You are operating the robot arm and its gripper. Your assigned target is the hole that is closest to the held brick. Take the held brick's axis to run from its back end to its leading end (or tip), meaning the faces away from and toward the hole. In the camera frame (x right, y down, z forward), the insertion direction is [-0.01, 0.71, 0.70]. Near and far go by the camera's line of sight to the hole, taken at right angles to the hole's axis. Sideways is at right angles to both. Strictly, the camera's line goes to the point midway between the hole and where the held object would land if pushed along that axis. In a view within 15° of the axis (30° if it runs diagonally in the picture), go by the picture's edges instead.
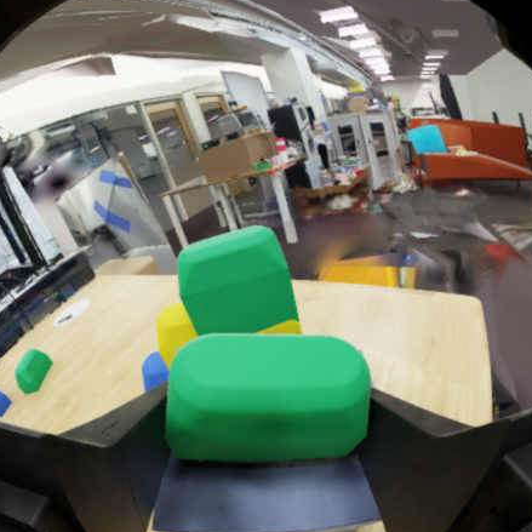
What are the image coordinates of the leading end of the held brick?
[262, 421]
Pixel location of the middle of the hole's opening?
[281, 423]
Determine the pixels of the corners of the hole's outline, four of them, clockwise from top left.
[202, 388], [348, 386], [364, 454], [197, 461]
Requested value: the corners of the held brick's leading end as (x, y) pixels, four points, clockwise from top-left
[183, 385], [334, 385], [347, 455], [174, 458]
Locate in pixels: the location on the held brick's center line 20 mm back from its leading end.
[268, 396]
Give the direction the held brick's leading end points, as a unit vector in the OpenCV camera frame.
[0.01, 0.70, 0.72]
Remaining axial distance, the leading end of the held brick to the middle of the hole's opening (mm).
4 mm
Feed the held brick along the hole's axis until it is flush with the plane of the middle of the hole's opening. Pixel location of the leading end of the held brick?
[261, 425]
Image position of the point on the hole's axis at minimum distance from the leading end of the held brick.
[283, 419]
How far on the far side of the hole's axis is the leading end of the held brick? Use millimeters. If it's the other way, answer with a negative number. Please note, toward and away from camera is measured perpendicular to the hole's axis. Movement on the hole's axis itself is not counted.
-4
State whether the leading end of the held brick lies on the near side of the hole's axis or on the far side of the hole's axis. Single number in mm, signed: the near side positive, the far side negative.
4
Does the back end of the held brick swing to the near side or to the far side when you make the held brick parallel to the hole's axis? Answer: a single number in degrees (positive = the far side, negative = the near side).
1
